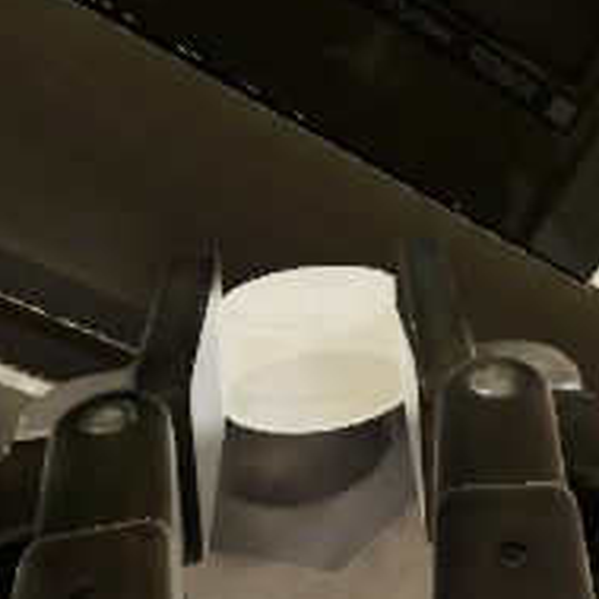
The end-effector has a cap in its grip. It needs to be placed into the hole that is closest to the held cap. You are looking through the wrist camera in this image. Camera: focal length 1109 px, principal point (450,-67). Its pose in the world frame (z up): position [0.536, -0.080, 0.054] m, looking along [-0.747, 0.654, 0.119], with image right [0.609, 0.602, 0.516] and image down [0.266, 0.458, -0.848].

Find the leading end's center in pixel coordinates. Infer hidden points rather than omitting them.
(317,387)

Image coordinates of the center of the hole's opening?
(295,423)

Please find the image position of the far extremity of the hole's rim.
(292,354)

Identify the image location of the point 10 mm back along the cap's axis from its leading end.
(313,315)

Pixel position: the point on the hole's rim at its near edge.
(299,505)

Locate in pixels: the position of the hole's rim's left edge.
(192,436)

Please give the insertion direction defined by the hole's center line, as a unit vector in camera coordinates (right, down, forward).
[0.00, 0.94, 0.34]

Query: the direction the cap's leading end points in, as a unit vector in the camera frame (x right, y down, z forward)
[0.06, 1.00, 0.02]

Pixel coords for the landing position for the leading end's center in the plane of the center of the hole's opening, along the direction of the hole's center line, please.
(320,434)

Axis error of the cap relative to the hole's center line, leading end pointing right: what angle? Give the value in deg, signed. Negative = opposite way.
0

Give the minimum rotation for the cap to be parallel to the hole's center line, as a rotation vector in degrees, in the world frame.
[9, 13, 11]

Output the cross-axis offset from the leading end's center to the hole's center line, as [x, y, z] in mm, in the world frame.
[-3.7, -1.3, -1.1]

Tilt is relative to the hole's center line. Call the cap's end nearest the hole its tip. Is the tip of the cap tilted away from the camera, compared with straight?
No

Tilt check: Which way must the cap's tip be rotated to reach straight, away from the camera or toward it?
The tip must be rotated 19° away from the camera.

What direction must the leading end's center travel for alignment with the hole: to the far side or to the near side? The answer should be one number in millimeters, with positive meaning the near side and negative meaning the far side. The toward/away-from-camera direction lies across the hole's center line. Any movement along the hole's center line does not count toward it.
-2.5

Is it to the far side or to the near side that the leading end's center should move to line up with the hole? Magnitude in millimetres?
Far side, 2.5 mm

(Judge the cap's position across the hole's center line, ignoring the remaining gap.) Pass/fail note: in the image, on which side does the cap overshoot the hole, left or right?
Right

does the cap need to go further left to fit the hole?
yes
